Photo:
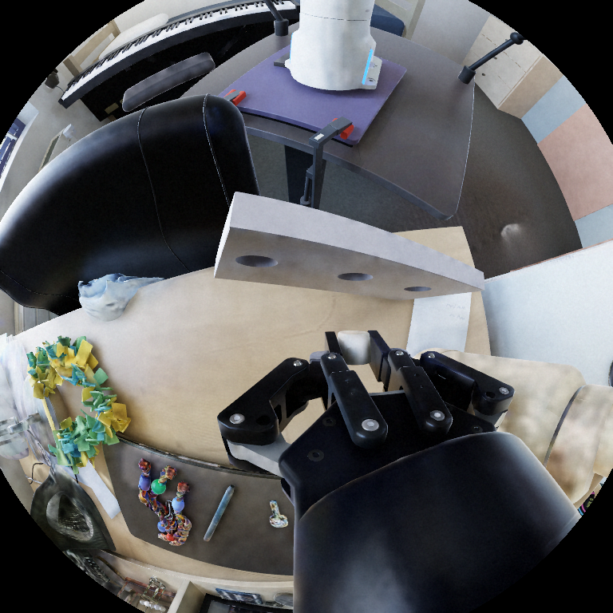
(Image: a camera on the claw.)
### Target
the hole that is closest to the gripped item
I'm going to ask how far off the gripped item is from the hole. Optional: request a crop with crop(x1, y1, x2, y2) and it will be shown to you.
crop(290, 240, 420, 370)
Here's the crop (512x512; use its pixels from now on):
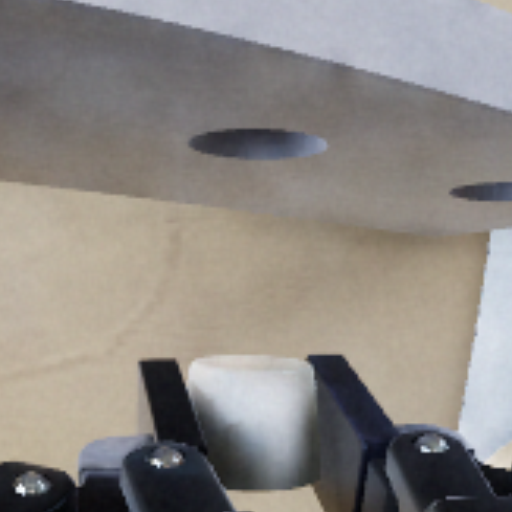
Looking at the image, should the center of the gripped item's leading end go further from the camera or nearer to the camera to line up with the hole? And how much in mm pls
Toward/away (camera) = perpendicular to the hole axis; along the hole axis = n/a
Can't tell exactly from this view: somewhere between 2.0 mm nearer and 10.0 mm further. I'd look again from closer, or from another side.
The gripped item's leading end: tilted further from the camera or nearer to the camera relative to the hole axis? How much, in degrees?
Nearer, 6.1 degrees
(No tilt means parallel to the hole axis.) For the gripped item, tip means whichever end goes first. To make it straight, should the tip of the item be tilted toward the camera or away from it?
The tip should be tilted 6.1° away from the camera.
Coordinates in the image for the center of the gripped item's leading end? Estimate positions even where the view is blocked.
(251, 361)
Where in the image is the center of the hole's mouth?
(257, 145)
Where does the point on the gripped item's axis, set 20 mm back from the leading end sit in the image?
(248, 472)
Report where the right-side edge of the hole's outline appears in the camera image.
(327, 146)
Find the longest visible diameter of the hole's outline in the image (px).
140 px
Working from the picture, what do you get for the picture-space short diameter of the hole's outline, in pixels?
31 px
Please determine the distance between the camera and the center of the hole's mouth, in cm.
17.0 cm
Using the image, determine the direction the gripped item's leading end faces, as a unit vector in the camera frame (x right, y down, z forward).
[0.01, -1.00, -0.01]
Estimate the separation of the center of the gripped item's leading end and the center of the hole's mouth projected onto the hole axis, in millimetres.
38.6 mm
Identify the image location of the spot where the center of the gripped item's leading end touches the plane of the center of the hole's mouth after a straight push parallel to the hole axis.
(257, 144)
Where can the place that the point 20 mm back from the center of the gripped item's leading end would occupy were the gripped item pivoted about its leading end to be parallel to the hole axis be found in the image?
(246, 474)
